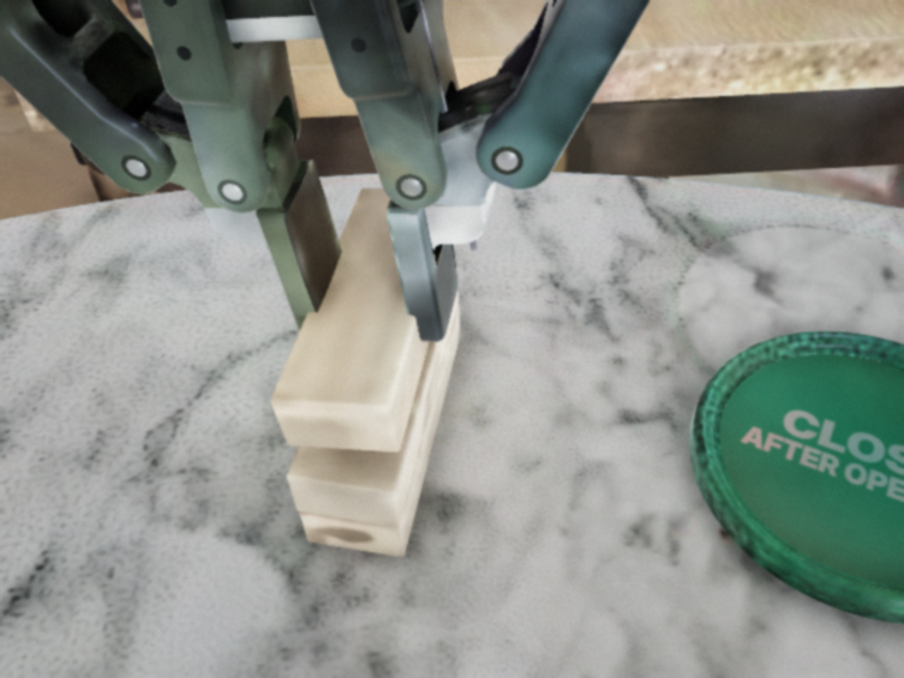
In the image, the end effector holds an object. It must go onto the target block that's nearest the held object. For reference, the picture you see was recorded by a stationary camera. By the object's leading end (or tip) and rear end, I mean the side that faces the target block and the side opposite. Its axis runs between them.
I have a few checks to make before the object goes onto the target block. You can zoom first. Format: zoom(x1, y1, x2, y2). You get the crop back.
zoom(160, 150, 590, 580)
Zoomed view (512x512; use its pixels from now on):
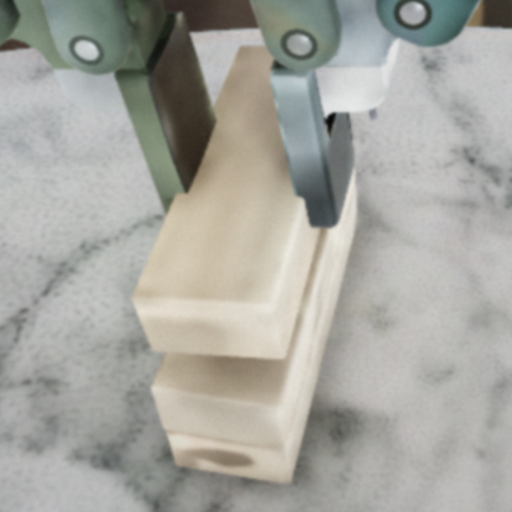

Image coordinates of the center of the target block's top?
x=263, y=249

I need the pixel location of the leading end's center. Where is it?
x=266, y=210

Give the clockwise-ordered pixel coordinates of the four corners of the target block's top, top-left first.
x=250, y=124, x=356, y=136, x=280, y=411, x=146, y=390

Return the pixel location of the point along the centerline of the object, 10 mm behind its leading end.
x=257, y=173

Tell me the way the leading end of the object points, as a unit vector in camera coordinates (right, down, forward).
[0.12, 0.72, 0.69]

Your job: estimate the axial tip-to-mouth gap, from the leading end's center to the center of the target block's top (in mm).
11.0 mm

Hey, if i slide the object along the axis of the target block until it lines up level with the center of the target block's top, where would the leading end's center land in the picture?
x=270, y=246

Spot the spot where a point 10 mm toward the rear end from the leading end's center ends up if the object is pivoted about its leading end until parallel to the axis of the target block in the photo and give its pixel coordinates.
x=261, y=175

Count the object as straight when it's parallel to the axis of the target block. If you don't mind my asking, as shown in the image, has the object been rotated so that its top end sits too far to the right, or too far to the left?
Its top end sits 5.2° too far to the left.

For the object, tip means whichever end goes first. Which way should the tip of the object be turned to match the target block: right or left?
Left

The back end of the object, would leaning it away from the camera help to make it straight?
No

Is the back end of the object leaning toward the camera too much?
No

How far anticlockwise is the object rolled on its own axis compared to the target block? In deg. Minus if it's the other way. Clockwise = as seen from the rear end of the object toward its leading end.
1.3

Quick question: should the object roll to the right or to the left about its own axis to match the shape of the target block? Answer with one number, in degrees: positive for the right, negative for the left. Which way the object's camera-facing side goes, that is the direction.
-1.3

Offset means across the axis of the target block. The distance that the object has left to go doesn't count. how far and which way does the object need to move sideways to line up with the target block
1.5 mm left

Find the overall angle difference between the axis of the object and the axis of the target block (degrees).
6.5°
